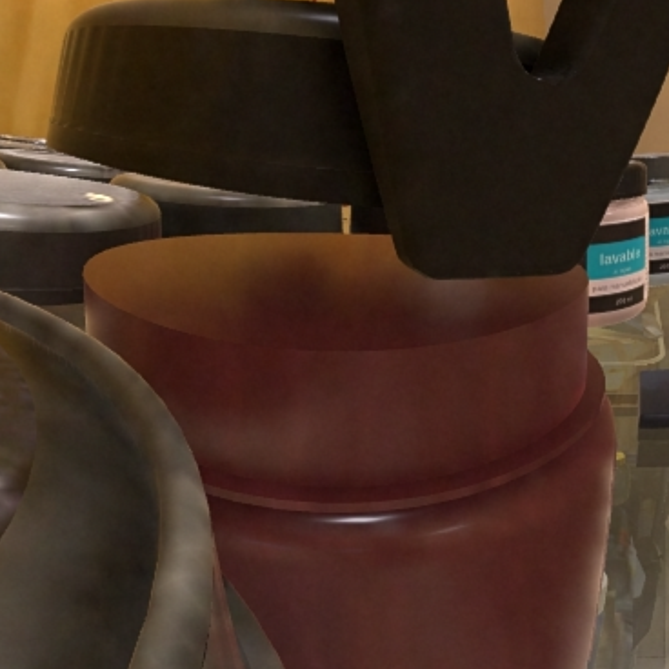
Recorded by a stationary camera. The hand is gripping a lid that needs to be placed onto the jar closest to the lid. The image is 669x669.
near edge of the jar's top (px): [339, 353]
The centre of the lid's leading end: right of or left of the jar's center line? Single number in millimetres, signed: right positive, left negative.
-0.6
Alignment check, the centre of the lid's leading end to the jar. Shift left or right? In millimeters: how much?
0.6 mm right
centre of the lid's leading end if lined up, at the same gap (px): [335, 179]
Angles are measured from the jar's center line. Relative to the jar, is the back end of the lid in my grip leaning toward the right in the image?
Yes
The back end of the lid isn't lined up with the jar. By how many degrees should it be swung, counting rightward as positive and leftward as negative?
-4°
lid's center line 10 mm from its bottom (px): [337, 100]
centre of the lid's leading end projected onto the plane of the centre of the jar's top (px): [330, 268]
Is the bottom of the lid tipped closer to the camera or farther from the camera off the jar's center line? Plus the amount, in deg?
1° closer
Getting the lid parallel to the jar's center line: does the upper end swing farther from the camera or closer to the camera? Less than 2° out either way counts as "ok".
ok
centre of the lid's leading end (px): [330, 179]
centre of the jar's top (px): [335, 270]
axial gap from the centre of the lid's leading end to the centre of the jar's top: 11.6 mm
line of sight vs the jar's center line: 78°
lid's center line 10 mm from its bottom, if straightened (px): [331, 100]
